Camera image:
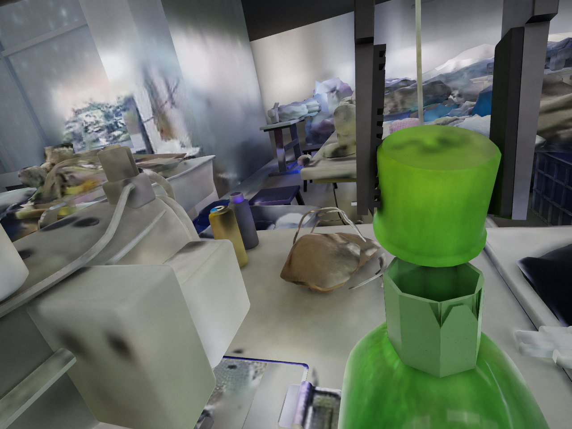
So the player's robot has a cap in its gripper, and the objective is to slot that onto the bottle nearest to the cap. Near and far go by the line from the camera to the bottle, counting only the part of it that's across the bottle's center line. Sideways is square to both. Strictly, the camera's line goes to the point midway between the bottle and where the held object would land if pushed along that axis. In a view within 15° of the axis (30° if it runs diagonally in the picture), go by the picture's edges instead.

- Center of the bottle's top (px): (431, 273)
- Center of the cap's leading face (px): (425, 229)
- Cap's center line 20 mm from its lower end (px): (434, 184)
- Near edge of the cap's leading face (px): (422, 267)
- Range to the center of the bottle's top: 11.0 cm
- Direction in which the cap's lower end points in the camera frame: [0.14, 0.77, 0.62]
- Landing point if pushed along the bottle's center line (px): (425, 251)

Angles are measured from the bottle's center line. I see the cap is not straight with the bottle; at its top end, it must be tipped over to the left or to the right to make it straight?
It must be tipped to the left.

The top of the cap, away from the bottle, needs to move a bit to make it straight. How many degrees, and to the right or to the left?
9.1° to the left

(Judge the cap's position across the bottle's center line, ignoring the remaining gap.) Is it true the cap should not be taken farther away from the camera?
Yes

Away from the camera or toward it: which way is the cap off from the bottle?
away

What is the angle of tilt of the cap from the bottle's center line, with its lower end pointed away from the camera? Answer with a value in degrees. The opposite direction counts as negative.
15.1

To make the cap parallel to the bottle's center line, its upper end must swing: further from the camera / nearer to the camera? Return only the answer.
Further
